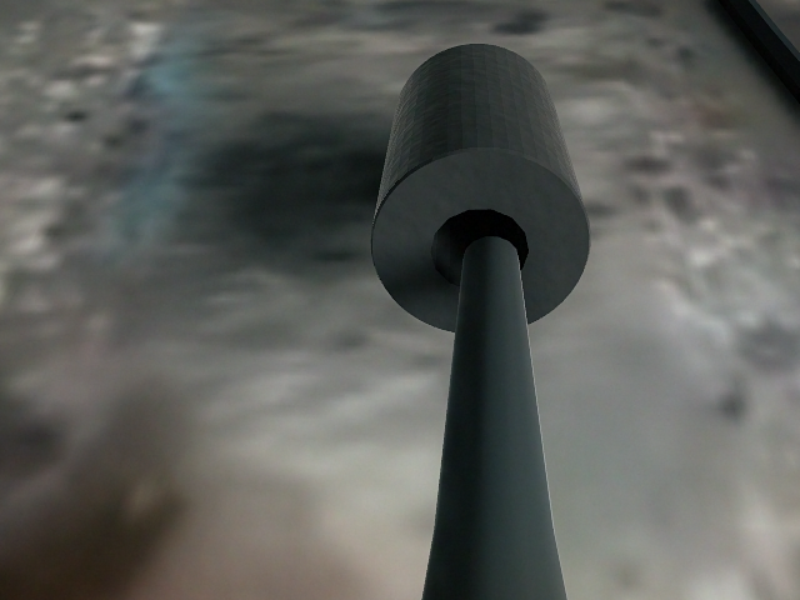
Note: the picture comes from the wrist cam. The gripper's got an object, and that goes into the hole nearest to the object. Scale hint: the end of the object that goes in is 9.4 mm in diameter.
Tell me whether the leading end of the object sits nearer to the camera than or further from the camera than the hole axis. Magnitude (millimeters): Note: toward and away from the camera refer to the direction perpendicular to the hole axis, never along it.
further, 0.5 mm

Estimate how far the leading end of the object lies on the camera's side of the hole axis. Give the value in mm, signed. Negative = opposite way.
-0.5

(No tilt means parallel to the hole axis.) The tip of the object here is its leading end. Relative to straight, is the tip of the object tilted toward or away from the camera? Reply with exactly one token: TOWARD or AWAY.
TOWARD

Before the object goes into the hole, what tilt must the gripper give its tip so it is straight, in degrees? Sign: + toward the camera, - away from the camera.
-4°

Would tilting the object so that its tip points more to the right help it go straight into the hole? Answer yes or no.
no

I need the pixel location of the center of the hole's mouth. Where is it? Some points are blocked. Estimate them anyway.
(479, 251)

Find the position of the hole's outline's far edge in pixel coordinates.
(481, 290)

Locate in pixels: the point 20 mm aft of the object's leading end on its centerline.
(492, 361)

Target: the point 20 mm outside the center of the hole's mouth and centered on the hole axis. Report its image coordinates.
(483, 343)

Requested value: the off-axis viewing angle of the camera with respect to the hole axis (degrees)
32°

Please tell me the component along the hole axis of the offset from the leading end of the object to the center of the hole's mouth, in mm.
1.4 mm

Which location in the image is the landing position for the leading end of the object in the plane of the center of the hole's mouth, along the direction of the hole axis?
(490, 253)

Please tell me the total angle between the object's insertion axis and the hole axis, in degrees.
4°
